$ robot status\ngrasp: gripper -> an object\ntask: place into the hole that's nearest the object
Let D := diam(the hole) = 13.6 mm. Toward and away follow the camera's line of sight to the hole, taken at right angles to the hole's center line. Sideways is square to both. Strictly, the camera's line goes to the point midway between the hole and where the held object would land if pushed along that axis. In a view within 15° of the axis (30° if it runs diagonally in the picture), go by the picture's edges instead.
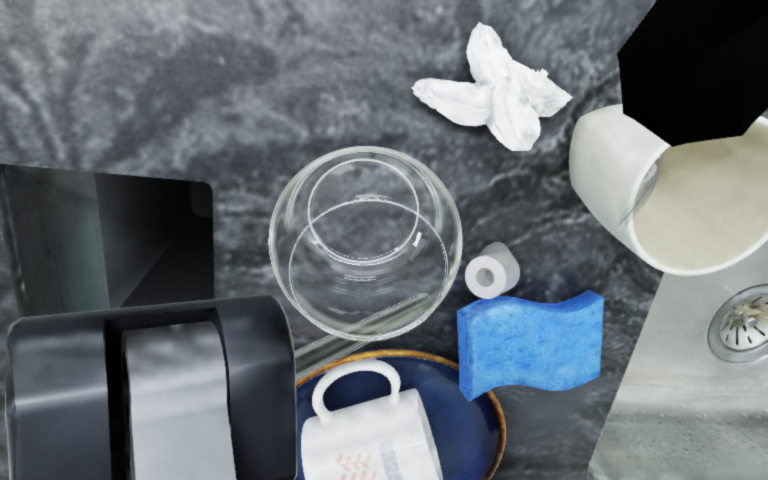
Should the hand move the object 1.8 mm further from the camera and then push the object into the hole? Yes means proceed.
Yes. It's already straight, so go ahead.
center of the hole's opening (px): (485, 277)
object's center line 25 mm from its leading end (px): (402, 312)
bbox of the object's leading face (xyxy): [416, 292, 433, 310]
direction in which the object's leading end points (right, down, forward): [0.52, -0.12, 0.85]
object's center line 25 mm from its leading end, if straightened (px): (402, 311)
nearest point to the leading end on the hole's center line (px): (422, 303)
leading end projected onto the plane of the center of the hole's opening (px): (487, 276)
